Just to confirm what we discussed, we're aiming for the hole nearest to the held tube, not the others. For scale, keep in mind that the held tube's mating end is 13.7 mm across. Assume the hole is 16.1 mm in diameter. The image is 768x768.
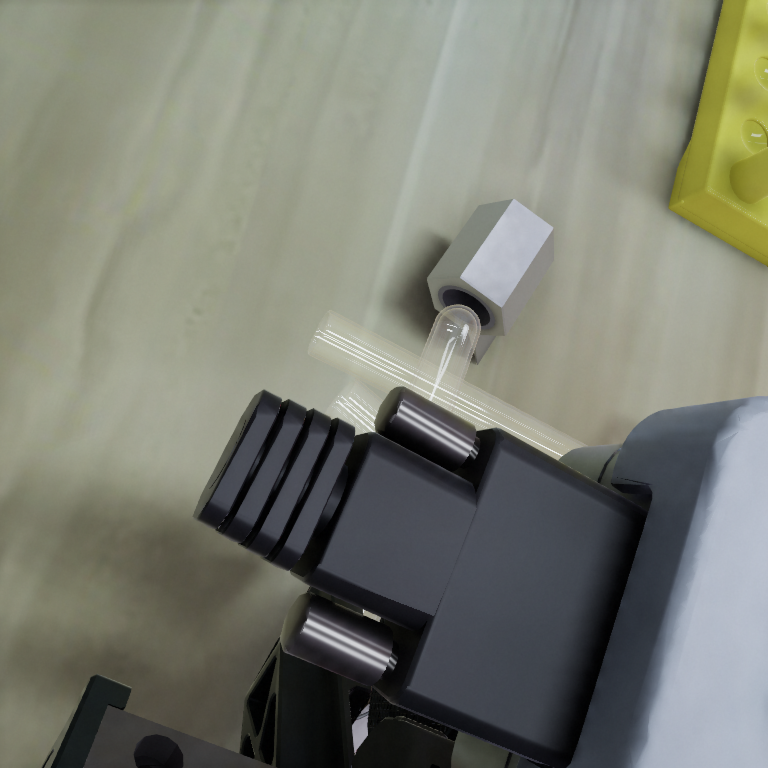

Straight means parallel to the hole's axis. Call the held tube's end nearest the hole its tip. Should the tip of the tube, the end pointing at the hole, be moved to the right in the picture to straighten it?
Yes
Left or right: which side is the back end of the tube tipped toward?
Right
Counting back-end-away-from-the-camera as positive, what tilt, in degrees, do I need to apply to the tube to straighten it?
4 degrees
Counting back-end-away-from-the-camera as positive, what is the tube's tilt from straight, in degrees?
-4 degrees
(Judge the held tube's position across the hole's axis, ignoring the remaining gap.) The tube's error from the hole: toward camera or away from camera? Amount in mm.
Toward camera, 1.0 mm.
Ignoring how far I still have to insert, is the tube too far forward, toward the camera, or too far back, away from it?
It's too far forward.
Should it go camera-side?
No.
